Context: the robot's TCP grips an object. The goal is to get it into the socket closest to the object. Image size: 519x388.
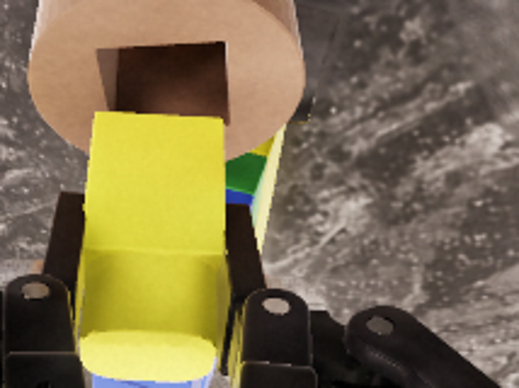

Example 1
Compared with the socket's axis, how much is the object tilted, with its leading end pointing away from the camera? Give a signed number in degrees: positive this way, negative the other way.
-1
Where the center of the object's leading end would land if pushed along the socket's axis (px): (157, 115)
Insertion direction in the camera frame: [-0.01, -0.71, 0.70]
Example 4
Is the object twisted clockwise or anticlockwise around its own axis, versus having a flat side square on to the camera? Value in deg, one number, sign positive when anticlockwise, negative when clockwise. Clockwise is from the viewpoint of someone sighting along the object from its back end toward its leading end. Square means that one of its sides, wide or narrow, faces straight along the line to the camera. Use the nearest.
-1
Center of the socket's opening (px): (166, 89)
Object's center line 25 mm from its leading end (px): (152, 237)
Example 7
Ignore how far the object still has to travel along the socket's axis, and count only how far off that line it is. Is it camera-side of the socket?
No.
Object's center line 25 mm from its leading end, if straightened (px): (155, 237)
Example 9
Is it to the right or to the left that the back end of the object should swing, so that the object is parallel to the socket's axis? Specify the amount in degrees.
Right, 1°
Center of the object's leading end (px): (156, 152)
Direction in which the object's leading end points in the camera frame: [0.02, -0.72, 0.70]
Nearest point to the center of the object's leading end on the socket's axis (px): (166, 127)
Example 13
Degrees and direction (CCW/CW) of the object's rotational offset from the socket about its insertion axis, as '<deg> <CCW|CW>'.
8 CW
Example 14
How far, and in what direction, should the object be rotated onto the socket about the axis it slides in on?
8 degrees counterclockwise
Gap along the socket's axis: 12.4 mm
